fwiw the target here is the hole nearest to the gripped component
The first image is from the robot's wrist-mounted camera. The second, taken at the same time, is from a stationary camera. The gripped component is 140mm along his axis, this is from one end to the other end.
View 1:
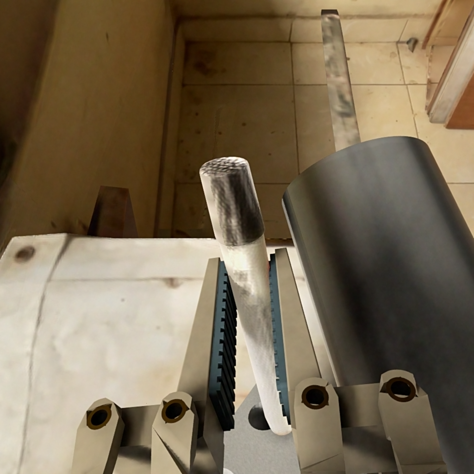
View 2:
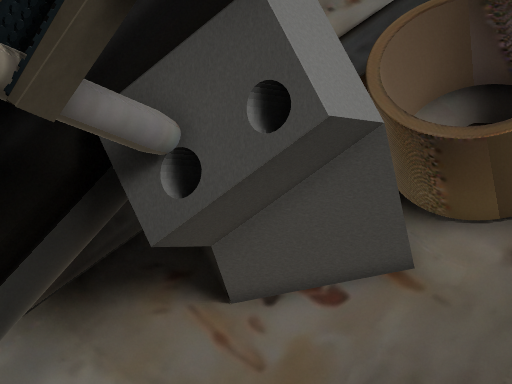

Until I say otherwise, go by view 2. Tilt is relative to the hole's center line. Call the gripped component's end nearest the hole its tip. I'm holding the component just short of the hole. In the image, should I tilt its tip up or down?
Up
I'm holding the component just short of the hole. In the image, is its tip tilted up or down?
Down
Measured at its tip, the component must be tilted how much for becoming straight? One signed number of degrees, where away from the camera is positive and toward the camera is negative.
-5.3°
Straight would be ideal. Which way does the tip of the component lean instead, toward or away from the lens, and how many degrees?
Away from the lens, 5.3°
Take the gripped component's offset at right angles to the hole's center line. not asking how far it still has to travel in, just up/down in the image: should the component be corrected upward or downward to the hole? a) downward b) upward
a
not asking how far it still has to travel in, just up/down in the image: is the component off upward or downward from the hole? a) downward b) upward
b
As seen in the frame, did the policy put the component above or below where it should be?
Above
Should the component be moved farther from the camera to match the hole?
No
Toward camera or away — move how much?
4.5 mm toward the camera.
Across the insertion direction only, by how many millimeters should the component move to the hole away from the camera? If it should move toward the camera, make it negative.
-4.5 mm
